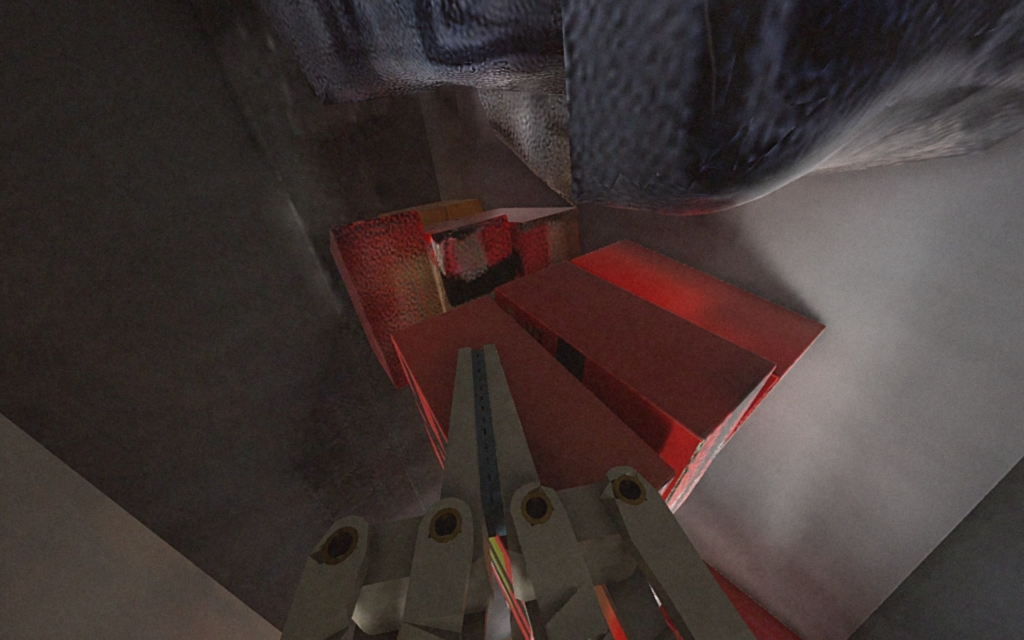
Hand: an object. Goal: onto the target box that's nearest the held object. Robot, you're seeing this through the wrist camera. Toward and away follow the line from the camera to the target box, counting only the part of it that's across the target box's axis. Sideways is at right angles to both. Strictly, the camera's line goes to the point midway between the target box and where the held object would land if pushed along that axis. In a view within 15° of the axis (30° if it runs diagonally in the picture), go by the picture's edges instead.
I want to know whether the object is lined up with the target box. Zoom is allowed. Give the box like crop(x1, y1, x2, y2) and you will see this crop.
crop(390, 170, 860, 640)
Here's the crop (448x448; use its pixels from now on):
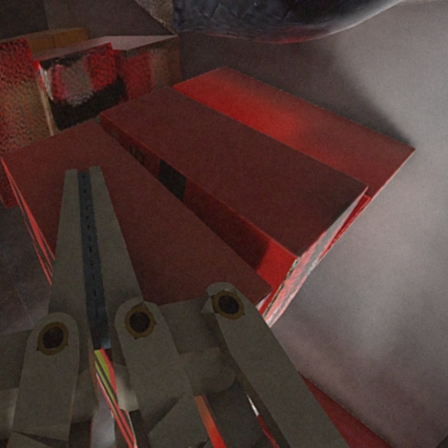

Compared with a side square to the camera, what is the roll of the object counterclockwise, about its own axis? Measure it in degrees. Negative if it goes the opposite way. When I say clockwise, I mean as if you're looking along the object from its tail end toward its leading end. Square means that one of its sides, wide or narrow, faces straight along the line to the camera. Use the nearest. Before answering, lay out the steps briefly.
Across its leading end, its midline runs from (100, 185) to (235, 347)
Square to the camera, that would run from (101, 165) to (216, 352)
So it's rolled about 24° counterclockwise
So: 24

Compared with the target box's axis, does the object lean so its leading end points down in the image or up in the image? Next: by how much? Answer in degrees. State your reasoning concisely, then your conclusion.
Leading end at (152, 248)
10 mm back along its center line: (138, 257)
If it were straight, that would be at (139, 257)
The difference has a component of 0.5 px up in the image
At about 1.87 px/mm, that's 0.5 / 1.87 = 0.3 mm
Its tail end leans asin(0.3 / 10) = 2° that way, so its leading end points down in the image
So: down, 2°

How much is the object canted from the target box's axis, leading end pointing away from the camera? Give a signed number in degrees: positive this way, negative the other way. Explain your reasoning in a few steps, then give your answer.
Leading end at (152, 248)
10 mm back along its center line: (138, 257)
If it were straight, that would be at (139, 257)
The difference has a component of 0.3 px farther from the camera
At about 0.62 px/mm, that's 0.3 / 0.62 = 0.5 mm
Its tail end leans asin(0.5 / 10) = 3° that way, so its leading end points closer to the camera
So: -3

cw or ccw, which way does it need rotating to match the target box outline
ccw

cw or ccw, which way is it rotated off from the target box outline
cw

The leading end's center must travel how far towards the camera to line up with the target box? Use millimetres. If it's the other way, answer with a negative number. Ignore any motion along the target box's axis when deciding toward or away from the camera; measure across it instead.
5.9
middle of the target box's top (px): (161, 240)
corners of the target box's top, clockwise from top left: (98, 111), (300, 258), (227, 377), (107, 233)
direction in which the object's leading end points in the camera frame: [0.84, -0.37, 0.41]
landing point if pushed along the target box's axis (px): (158, 243)
